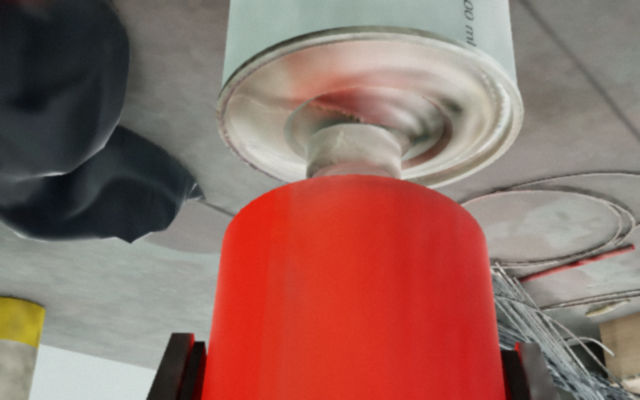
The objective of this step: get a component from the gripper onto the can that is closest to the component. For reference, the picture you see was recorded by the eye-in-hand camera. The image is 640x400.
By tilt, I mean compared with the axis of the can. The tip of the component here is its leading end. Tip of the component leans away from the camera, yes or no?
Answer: Yes
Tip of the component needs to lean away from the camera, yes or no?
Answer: No
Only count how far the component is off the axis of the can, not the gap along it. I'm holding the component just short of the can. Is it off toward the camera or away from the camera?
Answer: It's off toward the camera.
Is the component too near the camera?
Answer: Yes
